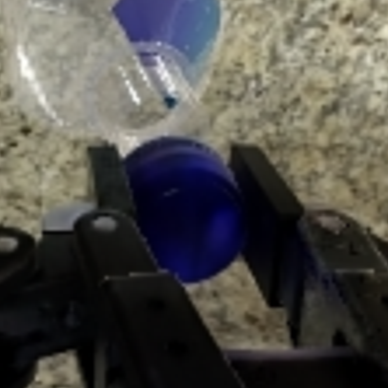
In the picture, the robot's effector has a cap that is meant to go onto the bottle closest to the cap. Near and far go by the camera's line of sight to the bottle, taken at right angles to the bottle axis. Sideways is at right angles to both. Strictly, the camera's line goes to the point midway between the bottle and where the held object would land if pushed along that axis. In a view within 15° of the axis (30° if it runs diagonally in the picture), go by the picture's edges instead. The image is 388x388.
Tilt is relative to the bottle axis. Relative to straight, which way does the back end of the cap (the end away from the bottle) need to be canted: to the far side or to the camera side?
Far side
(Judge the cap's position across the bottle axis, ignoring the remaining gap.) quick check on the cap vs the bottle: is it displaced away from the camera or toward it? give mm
away from the camera, 12.3 mm
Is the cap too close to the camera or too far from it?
Too far
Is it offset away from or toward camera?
Away
